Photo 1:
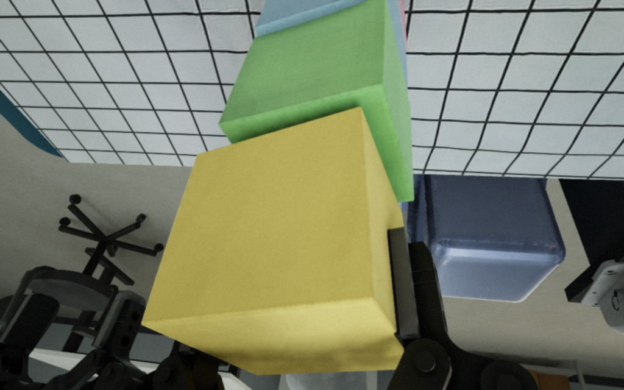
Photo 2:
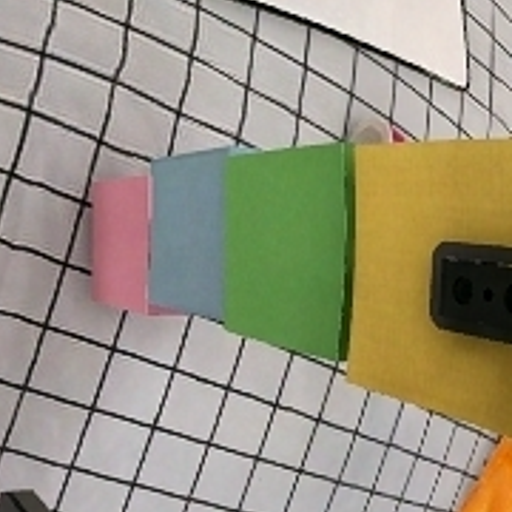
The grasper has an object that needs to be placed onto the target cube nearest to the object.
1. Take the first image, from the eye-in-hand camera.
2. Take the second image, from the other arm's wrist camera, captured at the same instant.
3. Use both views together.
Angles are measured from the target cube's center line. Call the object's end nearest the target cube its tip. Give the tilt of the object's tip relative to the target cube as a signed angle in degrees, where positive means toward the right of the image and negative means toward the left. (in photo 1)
-4.8°

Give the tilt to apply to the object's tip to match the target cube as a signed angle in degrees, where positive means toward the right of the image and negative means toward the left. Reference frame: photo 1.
+4.8°

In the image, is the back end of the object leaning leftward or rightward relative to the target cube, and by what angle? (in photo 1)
Rightward, 4.8°

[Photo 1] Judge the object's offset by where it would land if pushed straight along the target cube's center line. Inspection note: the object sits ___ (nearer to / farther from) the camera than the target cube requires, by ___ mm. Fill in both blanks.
Farther from, 6 mm

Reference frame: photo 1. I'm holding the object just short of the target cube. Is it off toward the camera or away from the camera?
It's off away from the camera.

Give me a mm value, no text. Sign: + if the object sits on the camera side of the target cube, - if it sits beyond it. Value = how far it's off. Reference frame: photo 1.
-6

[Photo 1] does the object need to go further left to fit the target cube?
no

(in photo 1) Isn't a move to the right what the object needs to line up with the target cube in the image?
Yes
